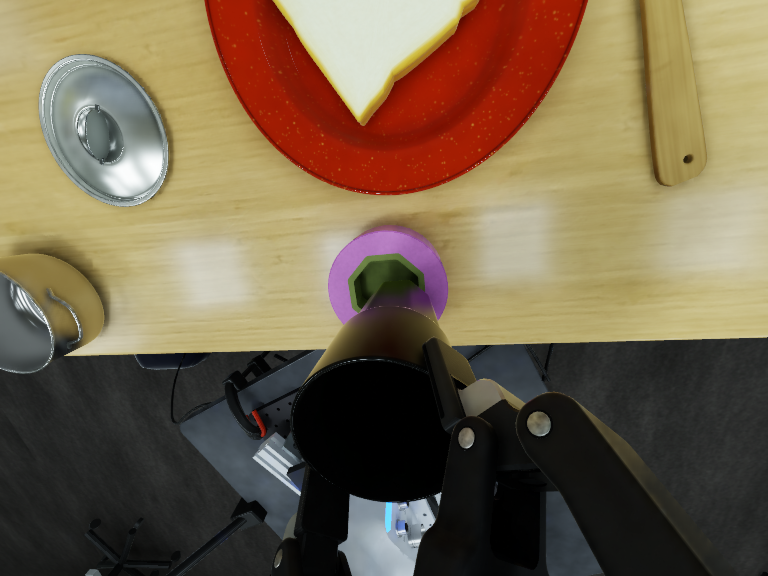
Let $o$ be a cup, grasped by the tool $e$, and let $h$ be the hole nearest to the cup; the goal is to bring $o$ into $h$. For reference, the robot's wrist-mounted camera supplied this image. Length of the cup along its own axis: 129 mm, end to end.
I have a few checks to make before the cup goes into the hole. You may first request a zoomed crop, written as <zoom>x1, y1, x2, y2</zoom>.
<zoom>260, 230, 510, 480</zoom>
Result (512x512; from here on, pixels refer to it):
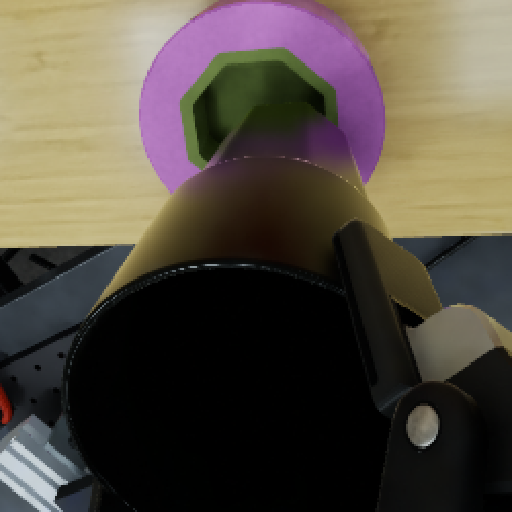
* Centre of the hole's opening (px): x=259, y=126
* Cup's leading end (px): x=286, y=161
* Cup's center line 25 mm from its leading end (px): x=281, y=188
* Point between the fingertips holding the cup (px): x=248, y=321
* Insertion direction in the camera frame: [0.10, -0.33, 0.94]
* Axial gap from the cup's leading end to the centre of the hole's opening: 8 mm
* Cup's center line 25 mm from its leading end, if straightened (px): x=282, y=188
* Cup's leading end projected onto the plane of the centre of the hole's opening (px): x=287, y=153
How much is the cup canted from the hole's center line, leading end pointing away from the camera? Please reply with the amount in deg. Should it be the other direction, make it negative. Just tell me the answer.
0
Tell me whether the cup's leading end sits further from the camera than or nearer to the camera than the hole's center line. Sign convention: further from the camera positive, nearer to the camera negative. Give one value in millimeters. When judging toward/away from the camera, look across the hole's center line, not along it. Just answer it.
+10
